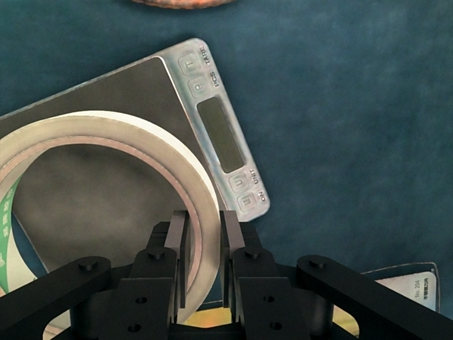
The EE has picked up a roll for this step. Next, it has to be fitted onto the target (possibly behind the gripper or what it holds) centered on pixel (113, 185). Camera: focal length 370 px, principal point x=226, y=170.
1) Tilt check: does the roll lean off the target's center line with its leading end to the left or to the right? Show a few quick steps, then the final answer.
Leading end at x=104, y=225
10 mm back along its center line: x=98, y=234
If it were straight, that would be at x=101, y=232
The difference has a component of 3.0 px to the left
At about 2.6 px/mm, that's 3.0 / 2.6 = 1.2 mm
Its back end leans asin(1.2 / 10) = 7° that way, so its leading end points to the right
Answer: right

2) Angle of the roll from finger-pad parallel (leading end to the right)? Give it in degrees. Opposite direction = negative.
0

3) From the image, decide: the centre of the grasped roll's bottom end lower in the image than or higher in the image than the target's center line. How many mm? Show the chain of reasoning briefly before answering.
Leading end at x=104, y=225, target at x=113, y=185
Gap along the axis ≈ 32.0 mm
Pushed straight on, it lands at x=113, y=205
Its miss has a component of 20.4 px toward the bottom of the picture
Scale that way ≈ 1.91 px/mm
Offset = 20.4 / 1.91 = 10.7 mm
Answer: lower, 10.7 mm

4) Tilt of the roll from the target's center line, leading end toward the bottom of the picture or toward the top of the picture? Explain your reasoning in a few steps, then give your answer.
Leading end at x=104, y=225
10 mm back along its center line: x=98, y=234
If it were straight, that would be at x=101, y=232
The difference has a component of 1.7 px toward the bottom of the picture
At about 2.38 px/mm, that's 1.7 / 2.38 = 0.7 mm
Its back end leans asin(0.7 / 10) = 4° that way, so its leading end points toward the top of the picture
Answer: up

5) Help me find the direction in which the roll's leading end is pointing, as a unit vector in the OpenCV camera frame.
[-0.06, -0.23, 0.97]

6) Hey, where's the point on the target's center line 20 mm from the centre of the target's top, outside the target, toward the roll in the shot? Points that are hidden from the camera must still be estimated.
x=107, y=194

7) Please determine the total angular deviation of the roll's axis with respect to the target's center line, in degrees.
8 degrees
